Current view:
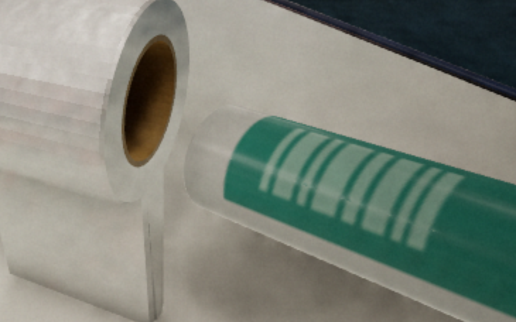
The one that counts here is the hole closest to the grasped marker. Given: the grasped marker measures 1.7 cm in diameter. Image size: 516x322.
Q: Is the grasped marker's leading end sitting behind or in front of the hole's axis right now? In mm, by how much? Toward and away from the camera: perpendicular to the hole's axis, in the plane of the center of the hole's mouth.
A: behind, 3.7 mm
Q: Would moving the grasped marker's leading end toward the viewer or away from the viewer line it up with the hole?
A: toward
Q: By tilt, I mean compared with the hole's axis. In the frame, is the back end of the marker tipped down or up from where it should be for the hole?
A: down
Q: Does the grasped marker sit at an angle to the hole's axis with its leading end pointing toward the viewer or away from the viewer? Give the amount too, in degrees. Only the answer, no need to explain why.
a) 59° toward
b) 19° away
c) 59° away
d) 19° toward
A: b
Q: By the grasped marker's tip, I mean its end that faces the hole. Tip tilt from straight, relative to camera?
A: 19° away from the camera.
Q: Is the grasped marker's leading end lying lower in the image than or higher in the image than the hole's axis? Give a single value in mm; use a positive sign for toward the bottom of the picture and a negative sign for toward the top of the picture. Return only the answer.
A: 6.2
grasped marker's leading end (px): (217, 156)
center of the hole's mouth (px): (151, 101)
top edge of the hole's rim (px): (164, 41)
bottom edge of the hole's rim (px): (138, 161)
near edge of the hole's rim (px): (128, 95)
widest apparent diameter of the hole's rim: 123 px
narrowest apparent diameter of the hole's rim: 44 px
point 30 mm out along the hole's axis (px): (356, 142)
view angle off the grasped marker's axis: 57°
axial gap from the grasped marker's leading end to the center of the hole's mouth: 11.2 mm
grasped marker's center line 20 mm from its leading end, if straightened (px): (358, 188)
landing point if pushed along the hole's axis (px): (150, 140)
